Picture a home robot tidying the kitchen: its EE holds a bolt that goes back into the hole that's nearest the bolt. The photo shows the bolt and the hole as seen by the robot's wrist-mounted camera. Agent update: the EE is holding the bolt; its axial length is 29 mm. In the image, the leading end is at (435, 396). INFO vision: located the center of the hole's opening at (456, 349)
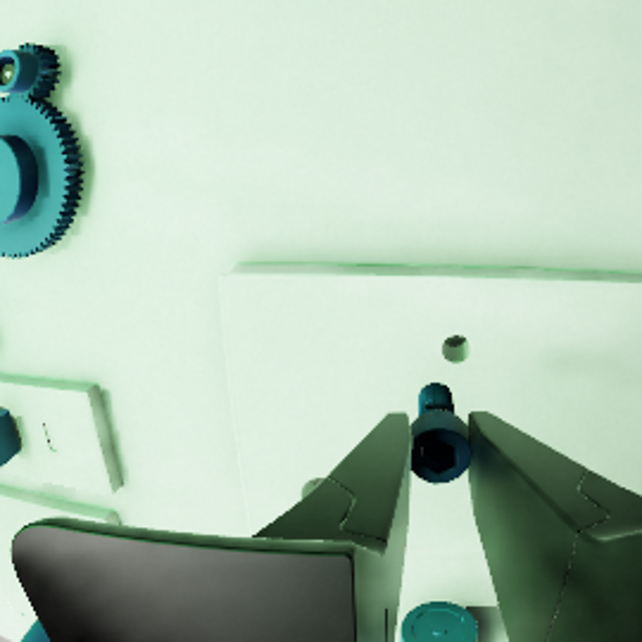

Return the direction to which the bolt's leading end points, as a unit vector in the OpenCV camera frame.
[0.07, -0.28, 0.96]
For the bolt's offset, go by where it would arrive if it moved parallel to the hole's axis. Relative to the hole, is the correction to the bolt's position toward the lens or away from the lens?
Away from the lens
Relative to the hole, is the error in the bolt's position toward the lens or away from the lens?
Toward the lens
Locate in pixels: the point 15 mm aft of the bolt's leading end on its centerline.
(436, 426)
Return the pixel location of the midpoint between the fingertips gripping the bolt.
(430, 436)
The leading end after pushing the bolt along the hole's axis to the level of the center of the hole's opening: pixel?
(433, 341)
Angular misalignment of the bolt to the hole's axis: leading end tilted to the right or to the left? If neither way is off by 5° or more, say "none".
none
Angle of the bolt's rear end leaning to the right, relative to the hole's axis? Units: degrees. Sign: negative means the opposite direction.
1
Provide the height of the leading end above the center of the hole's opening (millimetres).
38
